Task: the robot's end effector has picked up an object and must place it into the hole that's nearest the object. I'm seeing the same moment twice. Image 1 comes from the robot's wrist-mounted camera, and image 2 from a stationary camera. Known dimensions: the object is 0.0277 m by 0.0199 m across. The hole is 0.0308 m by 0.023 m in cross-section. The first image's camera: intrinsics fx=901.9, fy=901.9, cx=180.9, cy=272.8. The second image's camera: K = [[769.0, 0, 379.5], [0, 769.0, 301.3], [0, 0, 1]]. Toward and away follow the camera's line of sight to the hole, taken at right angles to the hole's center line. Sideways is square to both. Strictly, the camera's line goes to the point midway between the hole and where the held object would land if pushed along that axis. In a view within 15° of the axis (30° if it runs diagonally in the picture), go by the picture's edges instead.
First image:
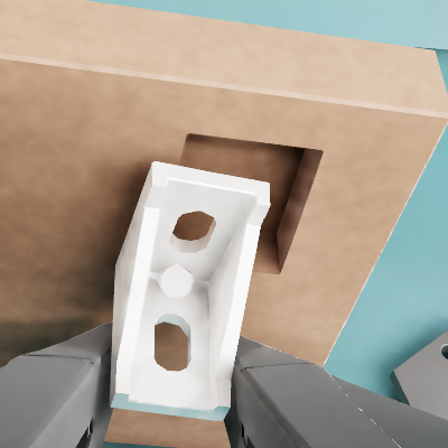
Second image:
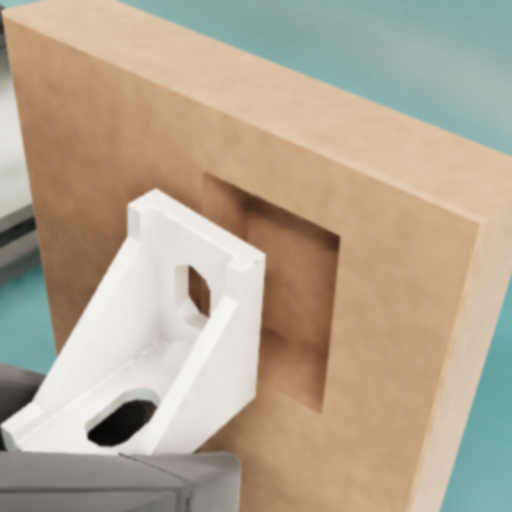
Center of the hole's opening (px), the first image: [235, 209]
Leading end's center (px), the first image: [189, 226]
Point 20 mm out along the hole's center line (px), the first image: [239, 304]
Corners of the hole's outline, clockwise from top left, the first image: [182, 132], [328, 150], [279, 274], [154, 261]
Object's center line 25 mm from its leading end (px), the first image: [187, 356]
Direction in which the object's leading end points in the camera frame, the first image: [0.01, -0.81, 0.59]
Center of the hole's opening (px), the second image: [263, 298]
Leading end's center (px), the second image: [206, 297]
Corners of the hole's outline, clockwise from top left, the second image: [199, 168], [345, 237], [321, 415], [200, 345]
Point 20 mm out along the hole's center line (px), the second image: [156, 376]
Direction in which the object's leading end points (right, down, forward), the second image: [0.53, -0.51, 0.68]
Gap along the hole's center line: 3 mm
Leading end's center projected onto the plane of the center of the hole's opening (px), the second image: [221, 287]
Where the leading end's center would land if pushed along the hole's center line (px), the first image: [189, 212]
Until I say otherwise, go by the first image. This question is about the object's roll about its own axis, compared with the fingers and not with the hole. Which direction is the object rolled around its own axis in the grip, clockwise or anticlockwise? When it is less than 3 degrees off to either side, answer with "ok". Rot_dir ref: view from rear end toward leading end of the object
Clockwise
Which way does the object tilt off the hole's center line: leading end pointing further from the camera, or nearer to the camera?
Nearer
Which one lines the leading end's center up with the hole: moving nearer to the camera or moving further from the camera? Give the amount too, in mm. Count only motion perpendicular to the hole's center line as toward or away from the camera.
0 mm
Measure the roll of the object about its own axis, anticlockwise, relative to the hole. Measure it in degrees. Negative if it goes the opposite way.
-5
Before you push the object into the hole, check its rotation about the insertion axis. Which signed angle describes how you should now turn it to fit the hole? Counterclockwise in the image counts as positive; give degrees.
+5°
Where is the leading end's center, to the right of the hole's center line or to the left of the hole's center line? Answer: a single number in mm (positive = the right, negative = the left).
-8
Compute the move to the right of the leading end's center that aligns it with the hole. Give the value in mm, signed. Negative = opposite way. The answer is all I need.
8
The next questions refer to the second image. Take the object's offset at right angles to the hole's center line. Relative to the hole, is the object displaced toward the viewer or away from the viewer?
Away from the viewer
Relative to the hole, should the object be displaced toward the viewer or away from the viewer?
Toward the viewer
